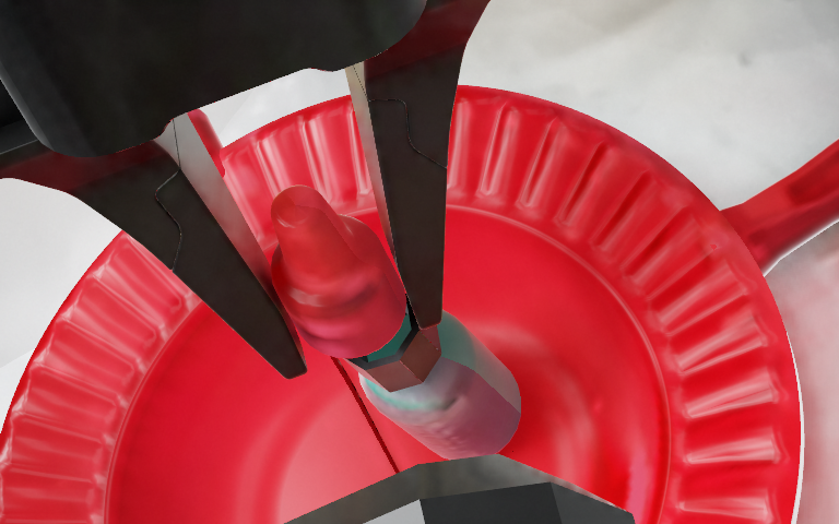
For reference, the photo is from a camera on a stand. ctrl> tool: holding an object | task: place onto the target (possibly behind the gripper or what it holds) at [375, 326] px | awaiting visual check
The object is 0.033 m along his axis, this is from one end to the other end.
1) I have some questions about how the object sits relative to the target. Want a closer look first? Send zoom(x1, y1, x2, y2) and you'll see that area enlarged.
zoom(200, 120, 480, 400)
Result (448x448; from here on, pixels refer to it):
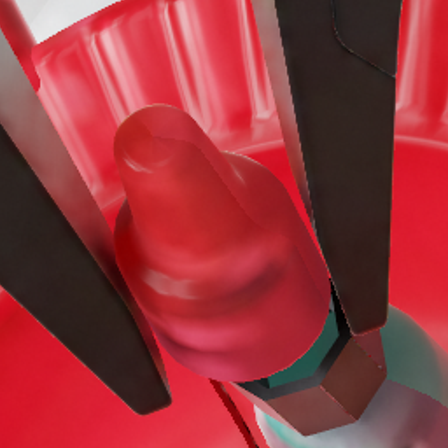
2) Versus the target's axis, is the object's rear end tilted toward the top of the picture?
Yes
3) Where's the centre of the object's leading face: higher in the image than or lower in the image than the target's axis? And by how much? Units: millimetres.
1.7 mm higher
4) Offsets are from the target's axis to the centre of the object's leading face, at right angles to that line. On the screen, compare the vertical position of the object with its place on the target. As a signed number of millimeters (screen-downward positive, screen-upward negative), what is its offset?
-1.7 mm
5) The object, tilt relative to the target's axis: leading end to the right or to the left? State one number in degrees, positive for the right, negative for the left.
-7
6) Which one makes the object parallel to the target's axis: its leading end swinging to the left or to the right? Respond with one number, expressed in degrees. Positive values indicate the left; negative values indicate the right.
-7
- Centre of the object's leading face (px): (242, 303)
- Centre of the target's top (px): (280, 330)
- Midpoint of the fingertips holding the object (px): (267, 344)
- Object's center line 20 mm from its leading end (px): (197, 205)
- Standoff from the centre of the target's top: 5.2 mm
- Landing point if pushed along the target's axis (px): (258, 319)
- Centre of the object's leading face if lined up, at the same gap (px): (264, 314)
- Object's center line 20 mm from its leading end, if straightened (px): (172, 236)
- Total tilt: 12°
